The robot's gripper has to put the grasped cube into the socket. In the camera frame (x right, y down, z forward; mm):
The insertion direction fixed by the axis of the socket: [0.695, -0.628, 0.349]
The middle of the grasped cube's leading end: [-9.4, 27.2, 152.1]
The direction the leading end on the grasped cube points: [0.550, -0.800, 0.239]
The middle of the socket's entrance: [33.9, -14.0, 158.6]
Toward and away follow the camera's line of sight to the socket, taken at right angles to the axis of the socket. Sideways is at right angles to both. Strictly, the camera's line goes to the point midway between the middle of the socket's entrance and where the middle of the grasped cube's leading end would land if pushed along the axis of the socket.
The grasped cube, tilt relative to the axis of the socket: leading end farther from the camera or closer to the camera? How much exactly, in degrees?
7° closer
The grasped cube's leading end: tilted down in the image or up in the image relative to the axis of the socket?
Up
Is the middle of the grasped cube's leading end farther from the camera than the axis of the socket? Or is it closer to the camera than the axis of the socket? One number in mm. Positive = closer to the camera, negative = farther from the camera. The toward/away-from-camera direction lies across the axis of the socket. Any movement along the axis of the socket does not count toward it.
-15
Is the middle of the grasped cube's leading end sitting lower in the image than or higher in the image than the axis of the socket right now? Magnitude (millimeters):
0 mm
